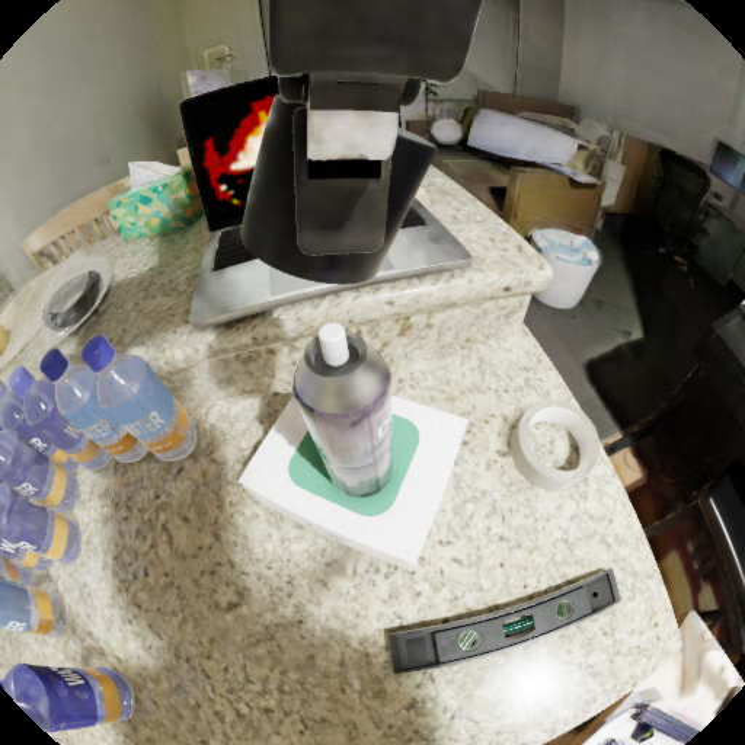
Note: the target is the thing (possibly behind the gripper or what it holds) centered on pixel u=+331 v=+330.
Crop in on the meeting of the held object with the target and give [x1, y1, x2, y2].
[200, 150, 440, 390]
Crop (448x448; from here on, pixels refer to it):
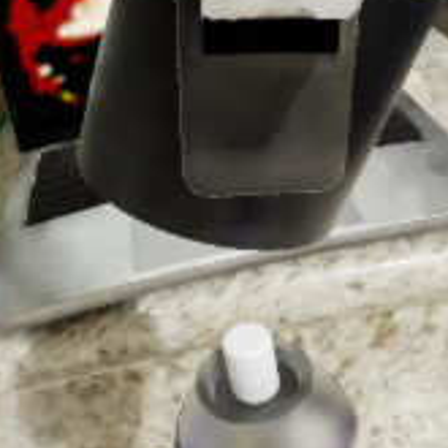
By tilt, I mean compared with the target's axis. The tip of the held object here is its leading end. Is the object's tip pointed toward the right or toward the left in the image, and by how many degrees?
Toward the left, 25°
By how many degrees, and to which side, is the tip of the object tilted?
25° to the left
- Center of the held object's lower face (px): x=212, y=172
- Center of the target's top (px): x=245, y=337
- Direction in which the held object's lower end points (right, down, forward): [-0.36, 0.65, 0.67]
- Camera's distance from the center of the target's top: 14.7 cm
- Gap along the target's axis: 44 mm
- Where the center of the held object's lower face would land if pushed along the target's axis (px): x=245, y=338
